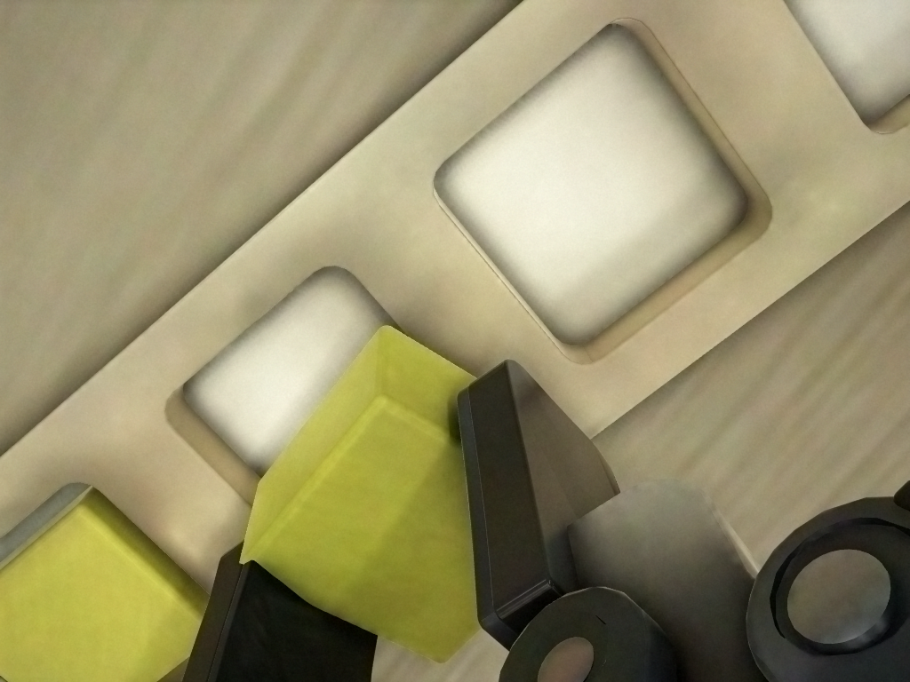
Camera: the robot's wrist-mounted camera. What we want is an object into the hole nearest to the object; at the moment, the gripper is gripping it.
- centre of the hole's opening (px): (326, 424)
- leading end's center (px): (415, 458)
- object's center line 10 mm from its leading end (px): (415, 509)
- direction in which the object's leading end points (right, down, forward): [-0.04, -0.51, 0.86]
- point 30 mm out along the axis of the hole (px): (295, 526)
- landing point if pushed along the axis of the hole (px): (416, 424)
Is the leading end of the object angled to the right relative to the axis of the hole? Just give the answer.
no
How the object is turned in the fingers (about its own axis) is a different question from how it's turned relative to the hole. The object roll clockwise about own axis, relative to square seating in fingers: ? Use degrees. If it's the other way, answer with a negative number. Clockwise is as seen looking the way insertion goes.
-14
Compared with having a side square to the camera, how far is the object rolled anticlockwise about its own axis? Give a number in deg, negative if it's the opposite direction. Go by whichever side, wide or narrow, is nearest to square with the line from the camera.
-35
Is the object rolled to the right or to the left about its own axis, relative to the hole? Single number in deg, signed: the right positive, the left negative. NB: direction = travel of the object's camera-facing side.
-15
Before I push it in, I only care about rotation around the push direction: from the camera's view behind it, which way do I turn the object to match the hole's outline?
Clockwise
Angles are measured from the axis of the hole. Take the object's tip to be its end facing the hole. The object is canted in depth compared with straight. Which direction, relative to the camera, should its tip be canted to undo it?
Away from the camera
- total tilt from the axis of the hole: 14 degrees
